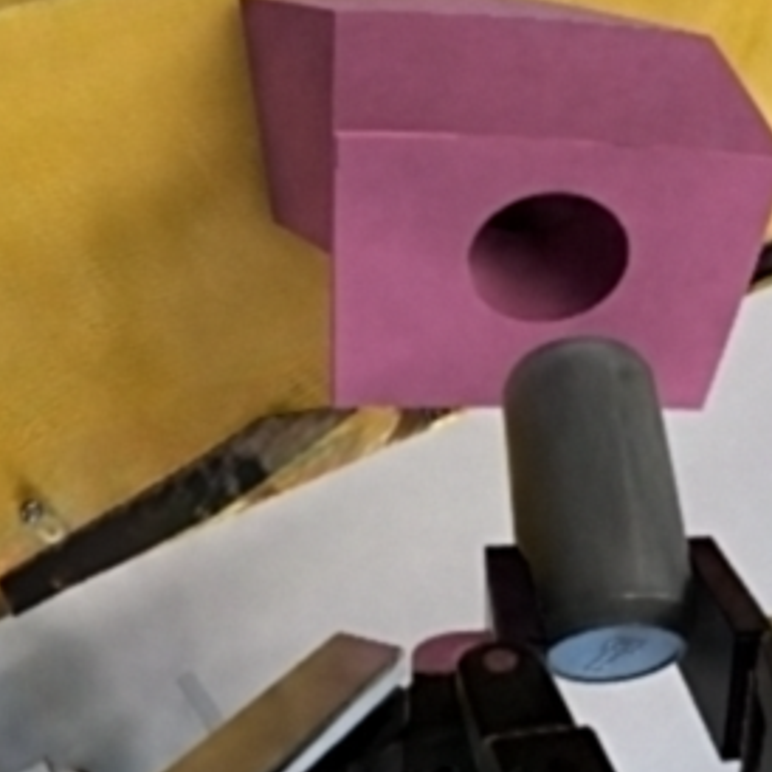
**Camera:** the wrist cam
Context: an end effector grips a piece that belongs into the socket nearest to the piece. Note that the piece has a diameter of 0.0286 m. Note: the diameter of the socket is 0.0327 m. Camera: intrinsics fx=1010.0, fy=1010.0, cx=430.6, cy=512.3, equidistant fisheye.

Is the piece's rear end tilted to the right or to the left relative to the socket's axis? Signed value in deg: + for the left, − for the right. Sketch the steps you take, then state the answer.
Leading end at [577, 383]
50 mm back along its center line: [611, 631]
If it were straight, that would be at [628, 612]
The difference has a component of 21.1 px to the left
At about 6.39 px/mm, that's 21.1 / 6.39 = 3.3 mm
Its rear end leans asin(3.3 / 50) = 4° that way, so its leading end points to the right
Final answer: 4

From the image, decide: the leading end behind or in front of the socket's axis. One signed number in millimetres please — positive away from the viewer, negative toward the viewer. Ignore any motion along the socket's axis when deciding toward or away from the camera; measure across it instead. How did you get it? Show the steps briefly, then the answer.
Leading end at [577, 383], socket at [548, 260]
Gap along the axis ≈ 27.2 mm
Pushed straight in, it lands at [555, 290]
Its miss has a component of 30.6 px away from the viewer
Scale that way ≈ 3.84 px/mm
Offset = 30.6 / 3.84 = 8.0 mm
Final answer: 8.0

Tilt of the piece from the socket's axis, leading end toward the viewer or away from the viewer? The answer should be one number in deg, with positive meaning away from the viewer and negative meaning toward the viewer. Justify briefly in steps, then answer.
If it were straight, the piece would be seen about 46° from end-on
It's seen about 52° from end-on
Its rear end leans 52 - 46 = 6° away from the viewer, so its leading end points toward the viewer
Final answer: -6

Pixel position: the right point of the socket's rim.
[628, 241]

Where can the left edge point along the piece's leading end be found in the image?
[503, 396]

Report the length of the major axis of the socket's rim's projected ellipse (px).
164

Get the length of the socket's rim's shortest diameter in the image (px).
128

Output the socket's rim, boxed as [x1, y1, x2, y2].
[466, 192, 629, 322]

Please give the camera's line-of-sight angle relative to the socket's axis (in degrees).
39

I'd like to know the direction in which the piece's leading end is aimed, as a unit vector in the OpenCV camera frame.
[-0.03, -0.85, 0.52]

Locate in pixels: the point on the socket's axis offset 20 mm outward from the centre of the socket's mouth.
[565, 326]

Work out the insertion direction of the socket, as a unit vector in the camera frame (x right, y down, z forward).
[-0.07, -0.78, 0.62]
